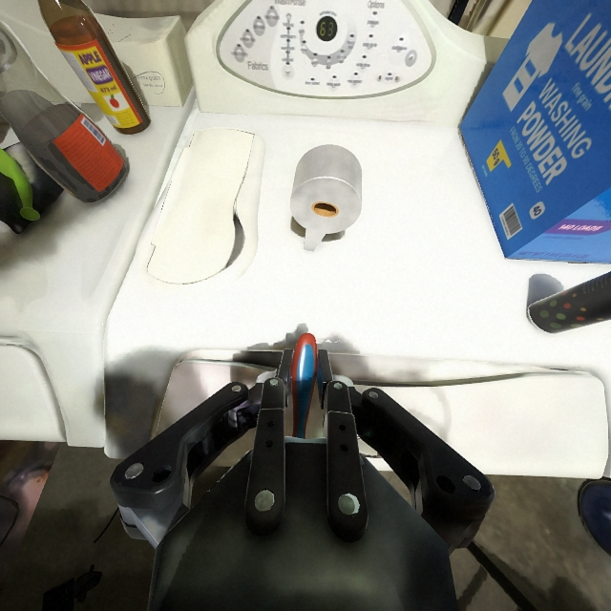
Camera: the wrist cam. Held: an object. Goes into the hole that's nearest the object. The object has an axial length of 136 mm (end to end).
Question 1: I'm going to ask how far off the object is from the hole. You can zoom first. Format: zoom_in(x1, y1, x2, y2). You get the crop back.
zoom_in(150, 70, 530, 450)
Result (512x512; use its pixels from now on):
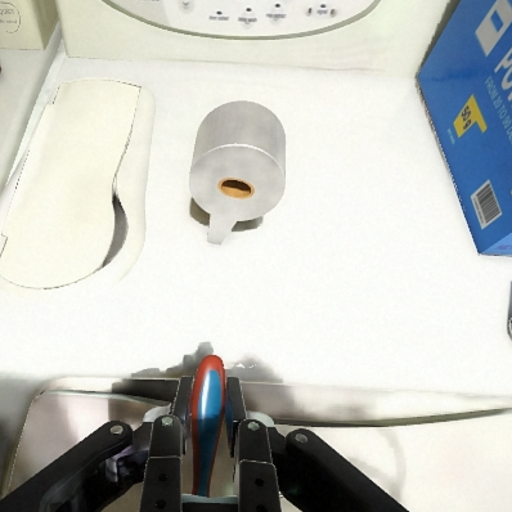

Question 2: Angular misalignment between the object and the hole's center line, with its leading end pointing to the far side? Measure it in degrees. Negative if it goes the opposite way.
-17

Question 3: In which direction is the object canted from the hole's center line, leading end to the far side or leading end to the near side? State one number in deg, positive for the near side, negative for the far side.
17

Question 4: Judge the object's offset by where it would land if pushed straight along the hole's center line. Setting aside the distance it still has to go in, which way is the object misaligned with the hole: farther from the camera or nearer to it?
Nearer
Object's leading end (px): [213, 354]
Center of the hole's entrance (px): [236, 188]
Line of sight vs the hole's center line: 44°
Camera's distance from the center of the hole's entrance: 25.5 cm
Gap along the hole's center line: 137.7 mm
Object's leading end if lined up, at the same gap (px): [219, 360]
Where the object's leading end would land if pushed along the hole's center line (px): [231, 176]
